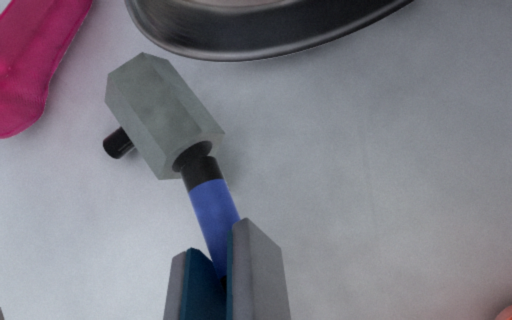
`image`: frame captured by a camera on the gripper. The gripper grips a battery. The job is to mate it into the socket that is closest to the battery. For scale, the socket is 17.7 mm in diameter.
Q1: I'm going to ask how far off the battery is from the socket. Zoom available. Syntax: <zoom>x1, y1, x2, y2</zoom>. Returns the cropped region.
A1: <zoom>160, 100, 310, 250</zoom>
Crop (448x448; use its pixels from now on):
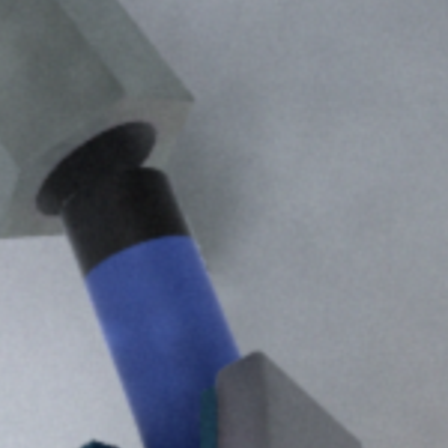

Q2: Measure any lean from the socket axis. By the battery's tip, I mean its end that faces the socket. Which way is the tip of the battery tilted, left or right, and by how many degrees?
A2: Right, 14.0 degrees

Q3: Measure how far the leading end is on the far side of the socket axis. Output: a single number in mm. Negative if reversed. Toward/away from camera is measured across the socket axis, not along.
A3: -2.8

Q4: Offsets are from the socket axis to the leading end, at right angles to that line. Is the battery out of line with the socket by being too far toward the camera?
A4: Yes
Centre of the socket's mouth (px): (97, 169)
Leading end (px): (109, 185)
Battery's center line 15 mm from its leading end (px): (152, 295)
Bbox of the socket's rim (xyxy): [36, 121, 156, 216]
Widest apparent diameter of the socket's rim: 144 px
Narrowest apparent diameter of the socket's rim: 56 px
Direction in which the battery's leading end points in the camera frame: [-0.38, -0.86, 0.33]
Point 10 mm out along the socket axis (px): (142, 230)
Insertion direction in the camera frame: [-0.59, -0.75, 0.31]
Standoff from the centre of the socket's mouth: 3.8 mm
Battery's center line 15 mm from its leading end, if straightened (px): (179, 280)
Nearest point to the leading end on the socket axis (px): (114, 192)
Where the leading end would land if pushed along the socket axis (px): (92, 161)
